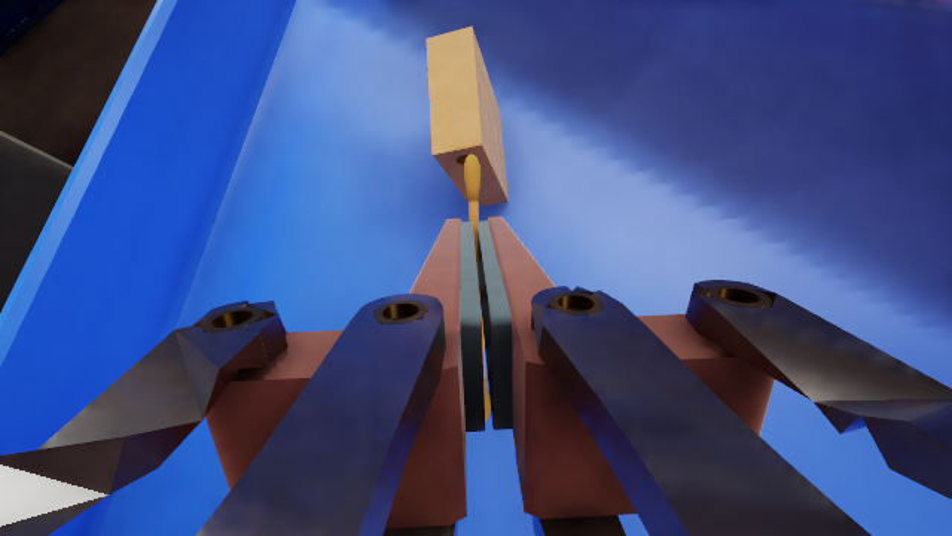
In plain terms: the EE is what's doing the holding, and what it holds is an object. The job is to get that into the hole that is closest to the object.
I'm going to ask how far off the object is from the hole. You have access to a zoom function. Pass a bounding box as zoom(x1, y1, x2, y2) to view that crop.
zoom(380, 80, 580, 280)
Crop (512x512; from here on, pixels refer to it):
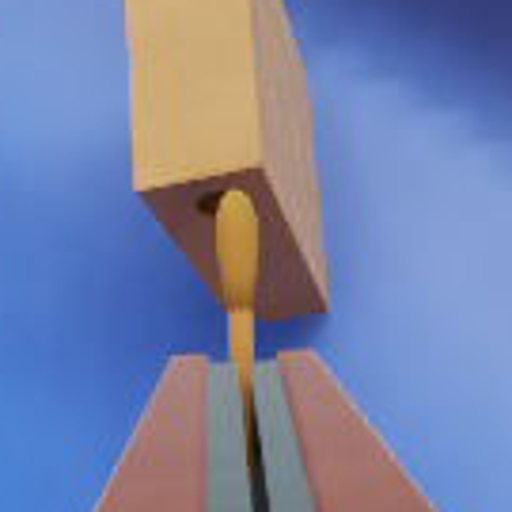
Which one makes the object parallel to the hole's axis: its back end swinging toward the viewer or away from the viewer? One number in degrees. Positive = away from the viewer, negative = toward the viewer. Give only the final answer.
-15
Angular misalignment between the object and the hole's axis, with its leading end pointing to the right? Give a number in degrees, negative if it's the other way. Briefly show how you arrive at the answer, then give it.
Leading end at (234, 190)
20 mm back along its center line: (242, 370)
If it were straight, that would be at (247, 360)
The difference has a component of 5.6 px to the left
At about 9.05 px/mm, that's 5.6 / 9.05 = 0.6 mm
Its back end leans asin(0.6 / 20) = 2° that way, so its leading end points to the right
Final answer: 2
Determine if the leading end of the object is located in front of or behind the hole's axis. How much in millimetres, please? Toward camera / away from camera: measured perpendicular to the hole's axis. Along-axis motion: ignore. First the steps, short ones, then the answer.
Leading end at (234, 190), hole at (221, 203)
Gap along the axis ≈ 3.2 mm
Pushed straight in, it lands at (233, 164)
Its miss has a component of 38.0 px toward the viewer
Scale that way ≈ 4.43 px/mm
Offset = 38.0 / 4.43 = 8.6 mm
Final answer: in front, 8.6 mm
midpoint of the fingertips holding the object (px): (246, 451)
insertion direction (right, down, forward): [-0.07, -0.97, 0.23]
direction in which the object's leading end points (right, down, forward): [-0.04, -1.00, -0.04]
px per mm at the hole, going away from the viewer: 4.1
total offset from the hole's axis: 8.7 mm
